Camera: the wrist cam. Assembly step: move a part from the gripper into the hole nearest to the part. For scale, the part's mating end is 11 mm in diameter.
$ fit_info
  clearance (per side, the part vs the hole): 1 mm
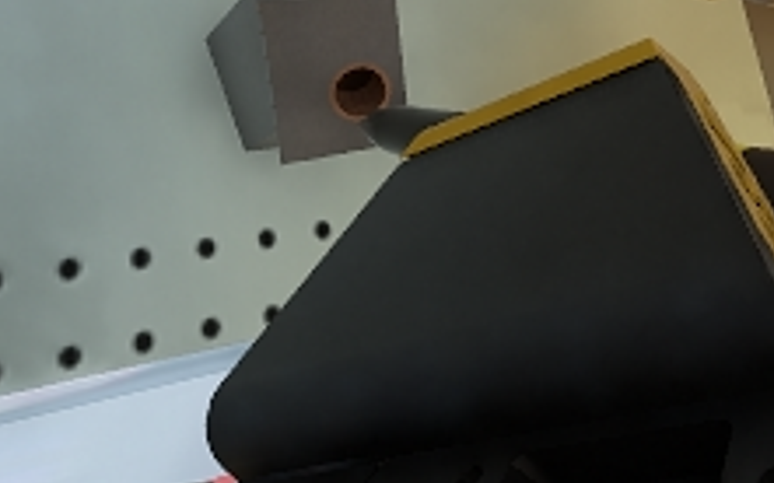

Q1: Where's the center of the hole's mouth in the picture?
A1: (360, 92)

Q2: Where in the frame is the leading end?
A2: (364, 124)

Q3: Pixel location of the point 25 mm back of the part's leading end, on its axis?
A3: (413, 132)

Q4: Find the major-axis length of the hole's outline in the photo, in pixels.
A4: 52

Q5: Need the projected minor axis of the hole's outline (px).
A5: 48

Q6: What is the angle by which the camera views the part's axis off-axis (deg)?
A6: 25.0

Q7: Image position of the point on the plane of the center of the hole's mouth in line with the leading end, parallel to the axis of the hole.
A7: (354, 100)

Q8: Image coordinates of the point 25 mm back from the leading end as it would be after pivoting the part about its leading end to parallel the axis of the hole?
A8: (381, 163)

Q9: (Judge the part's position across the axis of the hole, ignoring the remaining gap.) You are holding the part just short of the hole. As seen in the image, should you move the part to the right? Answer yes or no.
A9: Yes

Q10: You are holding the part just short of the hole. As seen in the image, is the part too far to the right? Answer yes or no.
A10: No

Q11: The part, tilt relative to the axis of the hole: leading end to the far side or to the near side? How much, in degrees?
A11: 6.7 deg to the far side

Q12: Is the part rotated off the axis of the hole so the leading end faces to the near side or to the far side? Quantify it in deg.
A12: 6.7 deg to the far side

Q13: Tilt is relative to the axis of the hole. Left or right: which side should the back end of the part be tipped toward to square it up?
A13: Left

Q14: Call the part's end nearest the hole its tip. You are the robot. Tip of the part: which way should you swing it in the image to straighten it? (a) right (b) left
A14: a

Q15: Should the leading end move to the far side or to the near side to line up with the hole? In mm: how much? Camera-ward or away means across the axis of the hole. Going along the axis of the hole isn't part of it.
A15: 1.4 mm to the near side
